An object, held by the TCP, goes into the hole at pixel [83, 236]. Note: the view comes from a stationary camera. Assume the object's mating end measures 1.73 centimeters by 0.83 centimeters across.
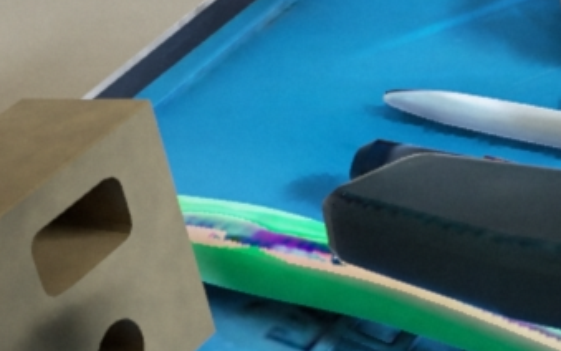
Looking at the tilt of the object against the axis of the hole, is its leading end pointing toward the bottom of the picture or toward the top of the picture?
Up
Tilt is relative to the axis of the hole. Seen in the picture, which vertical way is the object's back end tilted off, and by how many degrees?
Down, 5°
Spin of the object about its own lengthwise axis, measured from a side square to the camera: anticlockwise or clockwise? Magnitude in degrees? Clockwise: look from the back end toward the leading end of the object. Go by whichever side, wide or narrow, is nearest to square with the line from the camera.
Anticlockwise, 30°
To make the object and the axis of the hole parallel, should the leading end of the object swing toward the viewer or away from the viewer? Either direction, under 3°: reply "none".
Toward
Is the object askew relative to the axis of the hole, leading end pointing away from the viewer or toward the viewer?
Away
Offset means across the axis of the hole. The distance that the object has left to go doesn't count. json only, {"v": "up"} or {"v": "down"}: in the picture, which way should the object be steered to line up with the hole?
{"v": "down"}
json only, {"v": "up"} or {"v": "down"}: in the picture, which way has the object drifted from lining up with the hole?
{"v": "up"}
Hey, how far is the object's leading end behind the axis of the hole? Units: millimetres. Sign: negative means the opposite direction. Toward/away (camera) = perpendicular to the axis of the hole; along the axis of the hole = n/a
0.6
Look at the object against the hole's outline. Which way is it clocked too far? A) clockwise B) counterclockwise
A
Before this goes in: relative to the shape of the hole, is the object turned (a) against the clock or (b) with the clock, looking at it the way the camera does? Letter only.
b
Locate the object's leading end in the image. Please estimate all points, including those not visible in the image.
(349, 209)
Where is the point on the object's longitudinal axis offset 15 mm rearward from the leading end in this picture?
(500, 235)
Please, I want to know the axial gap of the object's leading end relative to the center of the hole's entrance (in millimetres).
33.3 mm
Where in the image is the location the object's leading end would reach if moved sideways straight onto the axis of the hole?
(338, 271)
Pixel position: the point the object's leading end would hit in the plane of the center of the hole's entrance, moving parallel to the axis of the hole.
(92, 186)
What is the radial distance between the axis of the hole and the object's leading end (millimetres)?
6.7 mm
